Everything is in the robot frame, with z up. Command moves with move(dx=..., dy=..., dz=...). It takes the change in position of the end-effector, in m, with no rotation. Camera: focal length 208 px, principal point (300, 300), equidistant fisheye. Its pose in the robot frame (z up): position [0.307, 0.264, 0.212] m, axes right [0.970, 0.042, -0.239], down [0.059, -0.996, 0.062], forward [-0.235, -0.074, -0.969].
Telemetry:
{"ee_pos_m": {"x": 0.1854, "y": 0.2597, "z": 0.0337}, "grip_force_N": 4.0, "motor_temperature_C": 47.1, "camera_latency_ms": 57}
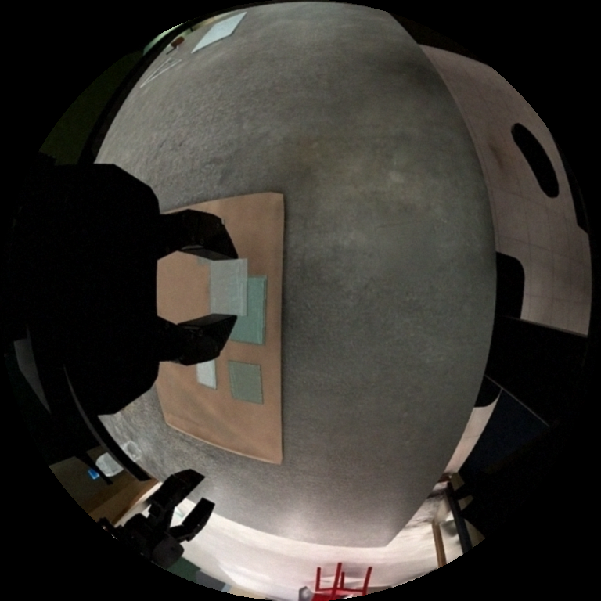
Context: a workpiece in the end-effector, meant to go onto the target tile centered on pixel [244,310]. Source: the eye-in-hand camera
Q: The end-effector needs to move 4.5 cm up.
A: move(dx=0.0000, dy=0.0000, dz=0.0450)
